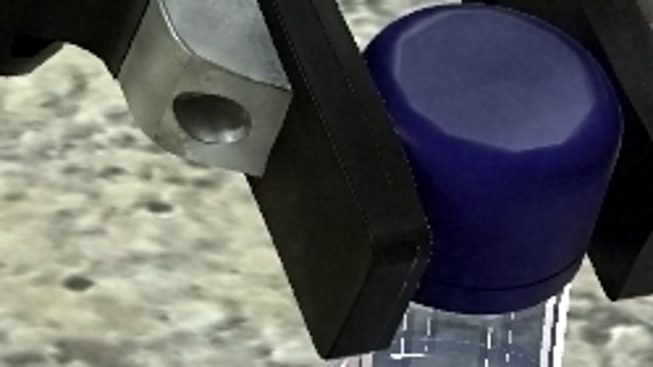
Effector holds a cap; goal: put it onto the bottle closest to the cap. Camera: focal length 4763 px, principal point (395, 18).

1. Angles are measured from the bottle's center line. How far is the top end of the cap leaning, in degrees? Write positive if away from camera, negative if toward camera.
-14°

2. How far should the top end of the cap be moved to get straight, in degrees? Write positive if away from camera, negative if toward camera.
+14°

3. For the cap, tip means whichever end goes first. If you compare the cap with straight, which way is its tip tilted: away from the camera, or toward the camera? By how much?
Away from the camera, 14 degrees

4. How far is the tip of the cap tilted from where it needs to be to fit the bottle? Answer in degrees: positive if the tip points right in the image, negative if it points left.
-8°

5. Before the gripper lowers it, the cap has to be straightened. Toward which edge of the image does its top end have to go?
Left

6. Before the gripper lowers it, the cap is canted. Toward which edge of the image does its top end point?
Right

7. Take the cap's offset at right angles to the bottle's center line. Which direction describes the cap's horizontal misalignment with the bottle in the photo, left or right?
Left

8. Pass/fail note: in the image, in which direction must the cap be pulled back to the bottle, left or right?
Right

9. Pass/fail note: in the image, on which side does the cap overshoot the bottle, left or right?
Left
